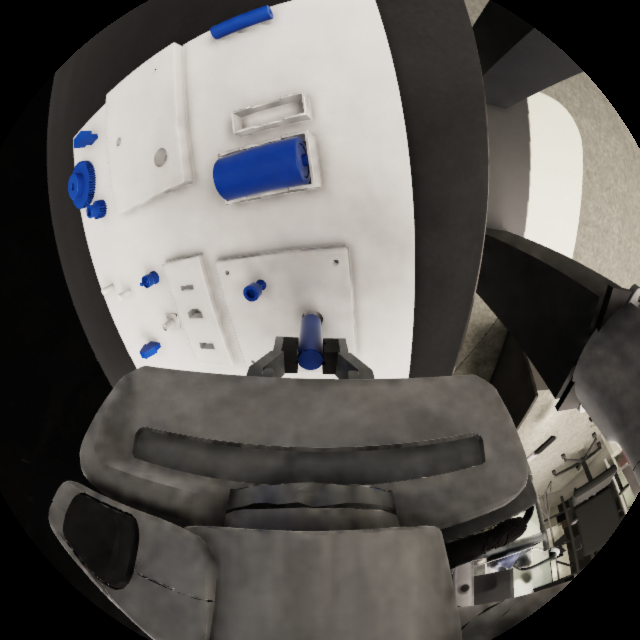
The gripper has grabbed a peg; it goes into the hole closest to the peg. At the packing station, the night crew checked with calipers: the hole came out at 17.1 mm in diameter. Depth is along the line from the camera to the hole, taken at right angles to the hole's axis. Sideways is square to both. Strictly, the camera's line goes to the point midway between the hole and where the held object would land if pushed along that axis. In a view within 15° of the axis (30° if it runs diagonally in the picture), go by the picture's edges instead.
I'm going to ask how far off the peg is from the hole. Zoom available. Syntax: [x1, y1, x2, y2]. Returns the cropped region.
[250, 280, 350, 380]
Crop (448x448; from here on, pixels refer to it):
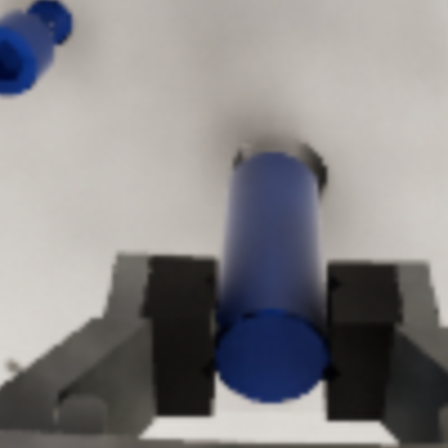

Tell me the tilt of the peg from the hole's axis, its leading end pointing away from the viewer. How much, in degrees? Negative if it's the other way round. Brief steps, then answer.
Leading end at (272, 192)
30 mm back along its center line: (271, 285)
If it were straight, that would be at (227, 287)
The difference has a component of 17.2 px toward the viewer
At about 5.25 px/mm, that's 17.2 / 5.25 = 3.3 mm
Its rear end leans asin(3.3 / 30) = 6° that way, so its leading end points away from the viewer
Final answer: 6

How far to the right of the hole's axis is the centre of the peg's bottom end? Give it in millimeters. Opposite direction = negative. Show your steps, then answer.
Leading end at (272, 192), hole at (279, 177)
Gap along the axis ≈ 4.6 mm
Pushed straight in, it lands at (277, 179)
Its miss has a component of 0.3 px to the left
Scale that way ≈ 5.61 px/mm
Offset = 0.3 / 5.61 = 0.1 mm
Final answer: -0.1

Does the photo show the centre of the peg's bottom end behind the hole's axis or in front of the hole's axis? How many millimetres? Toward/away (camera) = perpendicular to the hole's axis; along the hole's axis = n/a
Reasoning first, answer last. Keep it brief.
Leading end at (272, 192), hole at (279, 177)
Gap along the axis ≈ 4.6 mm
Pushed straight in, it lands at (277, 179)
Its miss has a component of 2.6 px away from the viewer
Scale that way ≈ 4.79 px/mm
Offset = 2.6 / 4.79 = 0.5 mm
Final answer: 0.5 mm behind

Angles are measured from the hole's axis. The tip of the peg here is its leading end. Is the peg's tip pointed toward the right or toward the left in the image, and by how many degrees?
Toward the left, 11°

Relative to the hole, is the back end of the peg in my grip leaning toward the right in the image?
Yes
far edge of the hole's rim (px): (262, 214)
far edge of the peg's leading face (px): (255, 229)
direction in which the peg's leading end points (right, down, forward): [-0.03, -0.46, 0.89]
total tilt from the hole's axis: 13°
